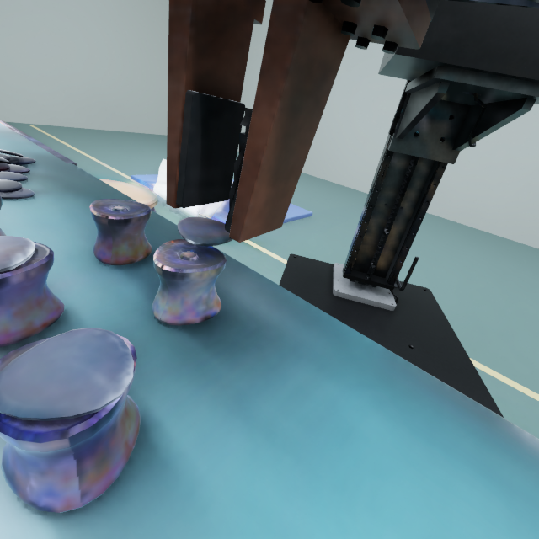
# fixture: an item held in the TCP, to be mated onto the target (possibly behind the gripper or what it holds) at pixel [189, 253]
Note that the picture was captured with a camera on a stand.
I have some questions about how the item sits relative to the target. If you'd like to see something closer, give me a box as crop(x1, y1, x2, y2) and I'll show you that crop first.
crop(100, 140, 270, 310)
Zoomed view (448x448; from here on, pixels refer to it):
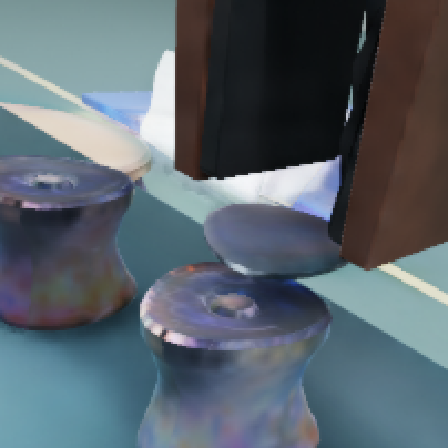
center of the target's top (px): (235, 300)
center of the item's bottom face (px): (278, 243)
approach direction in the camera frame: [-0.18, 0.87, 0.46]
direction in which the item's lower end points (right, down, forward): [-0.22, 0.84, 0.50]

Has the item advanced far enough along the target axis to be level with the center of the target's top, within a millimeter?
no
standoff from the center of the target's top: 6 mm
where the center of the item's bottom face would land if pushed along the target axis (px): (275, 282)

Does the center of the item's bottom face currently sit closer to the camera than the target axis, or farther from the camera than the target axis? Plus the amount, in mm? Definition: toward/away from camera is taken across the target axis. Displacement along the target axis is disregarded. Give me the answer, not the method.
farther, 6 mm

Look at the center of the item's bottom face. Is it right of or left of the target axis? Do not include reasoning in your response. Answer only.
right

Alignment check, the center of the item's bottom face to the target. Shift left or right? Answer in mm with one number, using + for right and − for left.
-5

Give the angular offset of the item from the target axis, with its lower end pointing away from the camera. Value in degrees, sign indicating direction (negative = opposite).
3
